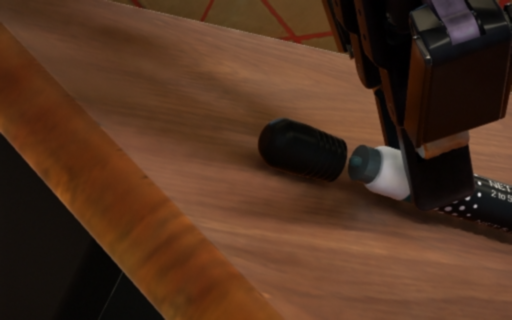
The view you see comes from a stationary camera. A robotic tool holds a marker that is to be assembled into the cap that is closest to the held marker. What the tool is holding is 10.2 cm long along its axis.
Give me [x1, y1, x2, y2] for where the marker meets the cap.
[310, 90, 430, 210]
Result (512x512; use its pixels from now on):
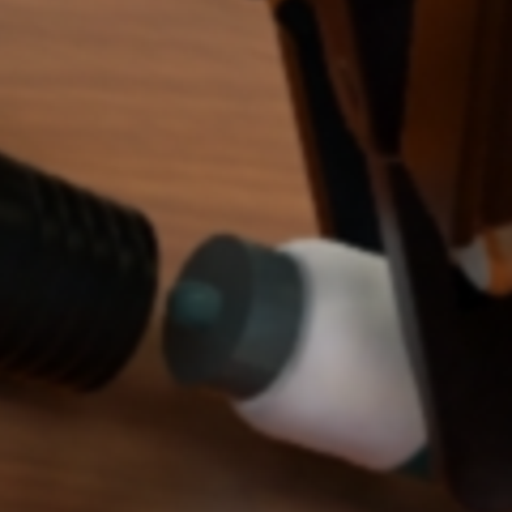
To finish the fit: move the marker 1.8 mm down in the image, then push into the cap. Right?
Yes. It's already straight, so go ahead.
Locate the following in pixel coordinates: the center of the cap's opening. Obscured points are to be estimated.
(104, 301)
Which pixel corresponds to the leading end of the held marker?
(169, 298)
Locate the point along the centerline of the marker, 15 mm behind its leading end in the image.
(321, 345)
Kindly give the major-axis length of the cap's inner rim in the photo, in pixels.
176
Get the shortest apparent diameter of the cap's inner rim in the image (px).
90
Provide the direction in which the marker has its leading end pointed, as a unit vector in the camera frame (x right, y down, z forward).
[-0.84, -0.25, -0.48]
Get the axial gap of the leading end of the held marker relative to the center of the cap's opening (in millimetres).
5.4
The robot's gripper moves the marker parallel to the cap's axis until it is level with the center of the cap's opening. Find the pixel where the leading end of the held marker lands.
(113, 280)
